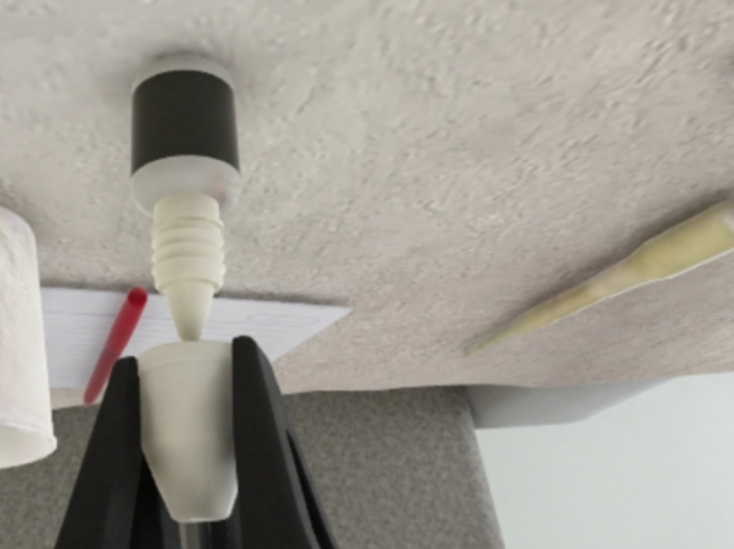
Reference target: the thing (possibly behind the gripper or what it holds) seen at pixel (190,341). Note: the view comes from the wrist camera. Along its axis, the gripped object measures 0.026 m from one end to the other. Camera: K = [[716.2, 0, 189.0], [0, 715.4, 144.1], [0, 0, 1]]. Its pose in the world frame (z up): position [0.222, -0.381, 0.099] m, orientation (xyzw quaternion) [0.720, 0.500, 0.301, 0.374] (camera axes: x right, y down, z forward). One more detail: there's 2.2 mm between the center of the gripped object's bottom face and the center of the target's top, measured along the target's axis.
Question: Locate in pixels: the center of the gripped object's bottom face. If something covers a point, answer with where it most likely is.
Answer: (192, 356)

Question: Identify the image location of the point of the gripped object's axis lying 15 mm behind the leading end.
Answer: (197, 447)

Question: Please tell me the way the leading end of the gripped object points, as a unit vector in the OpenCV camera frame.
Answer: [-0.05, -0.85, 0.53]

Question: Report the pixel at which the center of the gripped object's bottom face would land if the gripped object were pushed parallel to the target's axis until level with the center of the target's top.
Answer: (191, 343)

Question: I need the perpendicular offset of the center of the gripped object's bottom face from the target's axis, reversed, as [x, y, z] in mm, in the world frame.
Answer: [-1.6, 0.4, 0.0]

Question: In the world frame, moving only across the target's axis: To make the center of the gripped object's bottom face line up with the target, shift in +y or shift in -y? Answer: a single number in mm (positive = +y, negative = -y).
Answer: 0.4

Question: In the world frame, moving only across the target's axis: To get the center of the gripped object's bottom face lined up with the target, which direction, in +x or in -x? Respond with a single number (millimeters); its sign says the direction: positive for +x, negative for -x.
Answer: -1.6

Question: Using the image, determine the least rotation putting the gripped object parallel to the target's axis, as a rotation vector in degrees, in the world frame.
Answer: [-1, -1, 0]

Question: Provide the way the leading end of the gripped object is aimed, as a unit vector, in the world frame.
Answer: [-0.01, 0.01, -1.00]

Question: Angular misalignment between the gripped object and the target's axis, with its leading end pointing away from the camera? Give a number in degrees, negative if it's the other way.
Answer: -1

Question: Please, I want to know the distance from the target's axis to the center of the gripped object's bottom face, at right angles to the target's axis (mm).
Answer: 1.7
